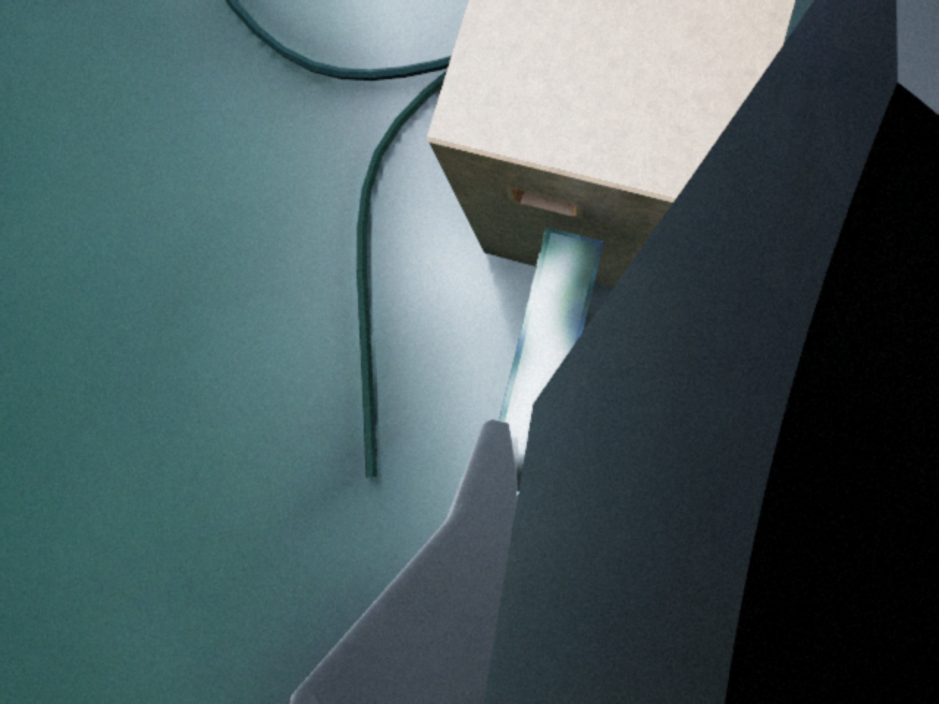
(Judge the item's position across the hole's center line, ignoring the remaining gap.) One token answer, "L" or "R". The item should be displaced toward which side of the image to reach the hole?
L

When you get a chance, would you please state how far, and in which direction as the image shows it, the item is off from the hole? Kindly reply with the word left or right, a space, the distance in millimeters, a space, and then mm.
right 5.9 mm

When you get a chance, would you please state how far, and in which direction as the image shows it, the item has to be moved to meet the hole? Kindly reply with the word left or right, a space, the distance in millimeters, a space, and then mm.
left 5.9 mm

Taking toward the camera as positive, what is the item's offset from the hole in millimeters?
1.6 mm

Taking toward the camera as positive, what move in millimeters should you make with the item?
-1.6 mm
